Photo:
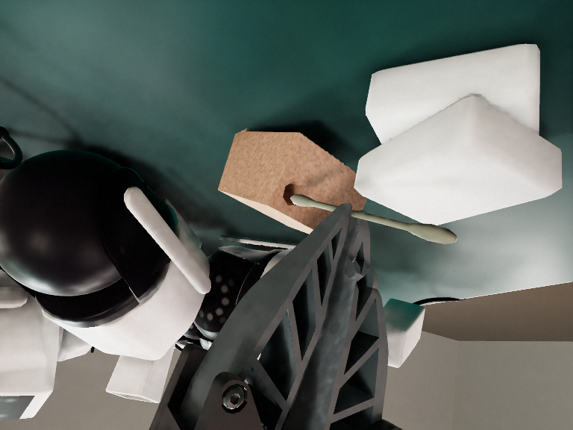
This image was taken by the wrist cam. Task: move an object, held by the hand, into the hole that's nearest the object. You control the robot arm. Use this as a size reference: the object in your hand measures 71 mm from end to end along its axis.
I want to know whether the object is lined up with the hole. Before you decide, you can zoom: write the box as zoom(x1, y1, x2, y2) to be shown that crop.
zoom(220, 140, 340, 260)
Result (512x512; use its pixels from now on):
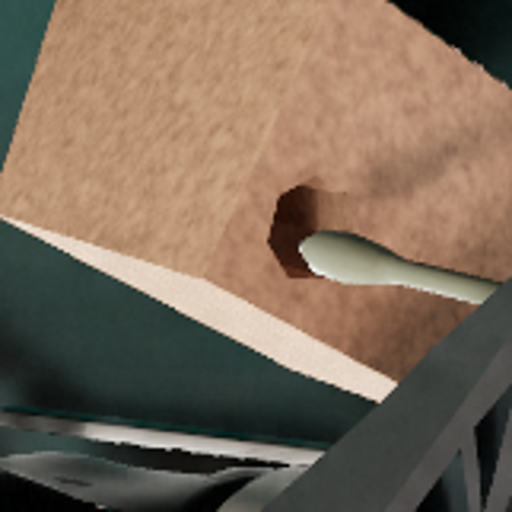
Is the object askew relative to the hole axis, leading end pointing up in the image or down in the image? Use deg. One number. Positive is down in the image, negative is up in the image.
0
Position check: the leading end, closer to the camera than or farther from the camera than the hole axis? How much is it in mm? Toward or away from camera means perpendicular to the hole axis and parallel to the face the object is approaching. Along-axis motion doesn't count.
5.8 mm closer
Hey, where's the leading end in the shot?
(308, 247)
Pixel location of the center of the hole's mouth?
(311, 229)
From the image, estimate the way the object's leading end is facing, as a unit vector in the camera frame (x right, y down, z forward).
[-0.55, -0.18, 0.82]
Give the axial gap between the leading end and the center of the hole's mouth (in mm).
8.4
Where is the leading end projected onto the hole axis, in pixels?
(362, 241)
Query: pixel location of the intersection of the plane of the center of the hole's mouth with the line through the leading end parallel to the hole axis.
(259, 234)
